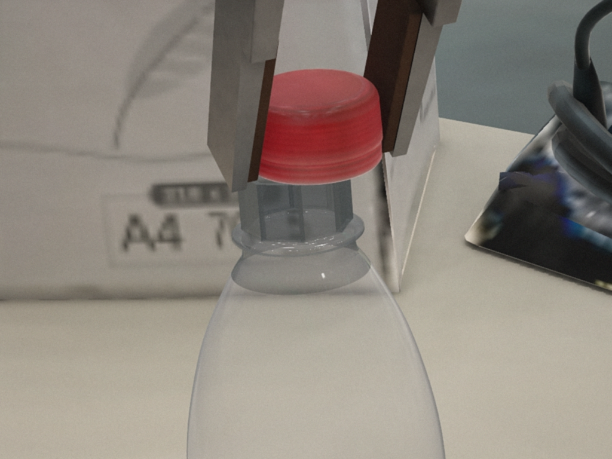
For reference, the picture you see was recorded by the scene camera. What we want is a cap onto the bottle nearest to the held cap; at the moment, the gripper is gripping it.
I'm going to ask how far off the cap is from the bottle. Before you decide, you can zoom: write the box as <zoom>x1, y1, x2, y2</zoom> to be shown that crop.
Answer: <zoom>220, 0, 490, 270</zoom>
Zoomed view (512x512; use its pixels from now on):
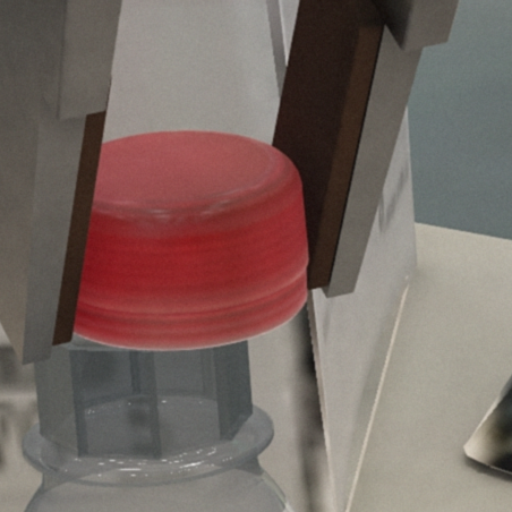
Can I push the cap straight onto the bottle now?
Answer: No. Tilt the cap's upper end 4 deg to the far side, pivoting on its bottom. Move the cap 5.4 mm left and 3.8 mm to the far side. Then slide it straight on.
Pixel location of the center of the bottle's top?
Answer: (138, 318)
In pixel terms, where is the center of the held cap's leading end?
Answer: (180, 302)
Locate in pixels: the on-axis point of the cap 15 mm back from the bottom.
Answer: (173, 190)
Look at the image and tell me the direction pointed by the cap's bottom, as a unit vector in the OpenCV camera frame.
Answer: [0.06, 0.92, 0.40]
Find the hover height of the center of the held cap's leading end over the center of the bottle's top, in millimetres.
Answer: 2.9 mm
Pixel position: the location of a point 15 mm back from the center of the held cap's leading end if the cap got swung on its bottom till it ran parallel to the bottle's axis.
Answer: (171, 187)
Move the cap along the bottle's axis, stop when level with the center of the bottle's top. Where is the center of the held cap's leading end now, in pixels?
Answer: (182, 324)
